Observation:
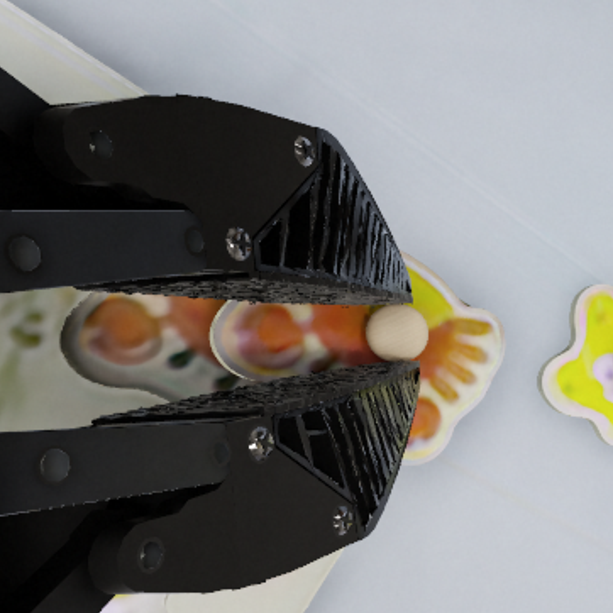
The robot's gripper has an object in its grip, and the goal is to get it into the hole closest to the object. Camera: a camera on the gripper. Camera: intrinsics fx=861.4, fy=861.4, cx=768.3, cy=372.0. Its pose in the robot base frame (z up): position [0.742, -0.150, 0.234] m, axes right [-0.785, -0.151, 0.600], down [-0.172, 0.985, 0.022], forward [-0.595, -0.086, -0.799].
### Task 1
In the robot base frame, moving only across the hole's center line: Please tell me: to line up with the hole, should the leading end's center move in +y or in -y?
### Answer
+y

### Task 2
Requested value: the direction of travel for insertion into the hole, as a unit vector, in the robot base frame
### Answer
[0.00, 0.00, -1.00]

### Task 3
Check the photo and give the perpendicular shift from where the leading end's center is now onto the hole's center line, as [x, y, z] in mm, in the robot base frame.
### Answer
[23.6, 4.9, 0.0]

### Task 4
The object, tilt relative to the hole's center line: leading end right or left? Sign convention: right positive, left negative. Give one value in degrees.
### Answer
-6.8

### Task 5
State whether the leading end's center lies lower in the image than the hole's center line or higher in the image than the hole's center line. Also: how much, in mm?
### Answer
0 mm
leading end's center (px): [369, 339]
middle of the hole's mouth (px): [242, 340]
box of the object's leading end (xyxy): [209, 202, 498, 462]
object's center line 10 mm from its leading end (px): [385, 338]
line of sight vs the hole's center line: 5.5 degrees
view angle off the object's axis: 18.8 degrees
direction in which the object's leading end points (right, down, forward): [-0.69, -0.02, 0.72]
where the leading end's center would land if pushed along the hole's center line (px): [358, 339]
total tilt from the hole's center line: 6.8 degrees
